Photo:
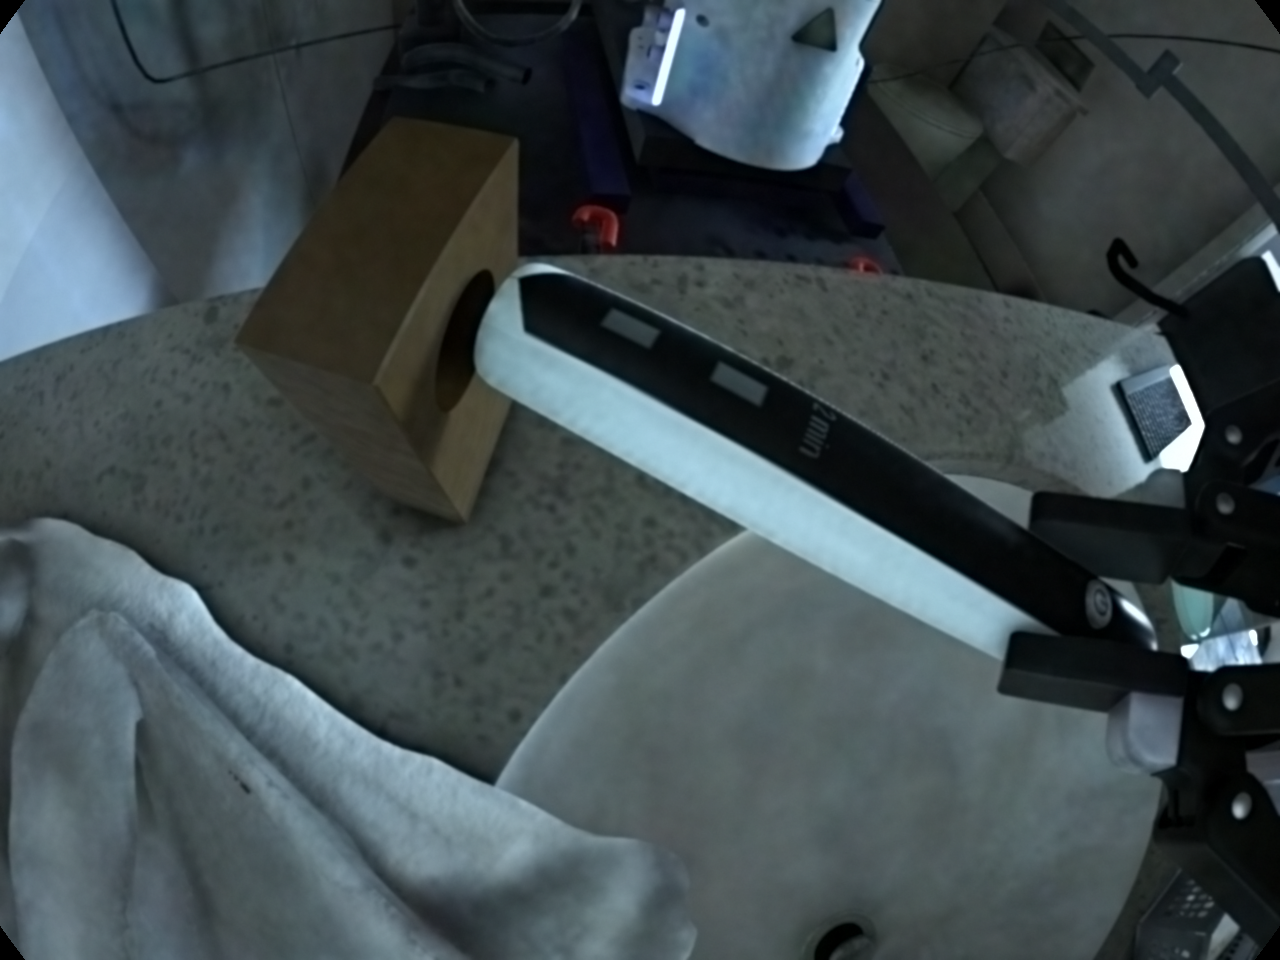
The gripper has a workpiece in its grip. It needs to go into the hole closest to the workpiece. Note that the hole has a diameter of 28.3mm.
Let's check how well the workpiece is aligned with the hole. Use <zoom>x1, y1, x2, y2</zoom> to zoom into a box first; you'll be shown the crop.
<zoom>330, 0, 990, 660</zoom>
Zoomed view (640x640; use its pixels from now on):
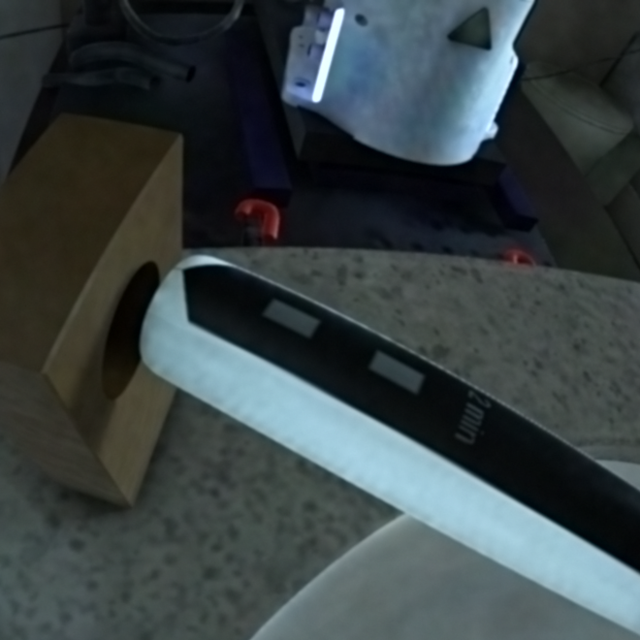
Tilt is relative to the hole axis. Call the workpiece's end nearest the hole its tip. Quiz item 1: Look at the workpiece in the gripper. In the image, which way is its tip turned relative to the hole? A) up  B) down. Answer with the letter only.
A
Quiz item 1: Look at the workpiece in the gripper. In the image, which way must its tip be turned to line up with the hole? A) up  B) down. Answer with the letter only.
B
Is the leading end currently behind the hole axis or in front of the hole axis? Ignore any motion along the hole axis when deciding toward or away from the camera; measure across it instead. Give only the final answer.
in front
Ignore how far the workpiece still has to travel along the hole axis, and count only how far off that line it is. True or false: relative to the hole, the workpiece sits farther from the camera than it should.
False
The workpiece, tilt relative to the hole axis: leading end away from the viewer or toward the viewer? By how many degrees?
away, 9°
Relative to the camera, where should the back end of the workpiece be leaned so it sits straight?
Away from the camera
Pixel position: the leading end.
x=173, y=310
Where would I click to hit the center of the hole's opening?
x=132, y=331
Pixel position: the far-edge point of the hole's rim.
x=150, y=334
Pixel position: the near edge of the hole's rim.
x=109, y=327
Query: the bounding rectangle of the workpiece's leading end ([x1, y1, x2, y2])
[137, 252, 205, 366]
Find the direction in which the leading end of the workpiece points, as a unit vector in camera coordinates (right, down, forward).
[-0.89, -0.46, 0.03]
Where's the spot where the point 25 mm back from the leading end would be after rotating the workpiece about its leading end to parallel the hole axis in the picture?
x=303, y=351
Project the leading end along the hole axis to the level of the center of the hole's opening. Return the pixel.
x=136, y=300
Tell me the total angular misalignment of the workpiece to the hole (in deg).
12°
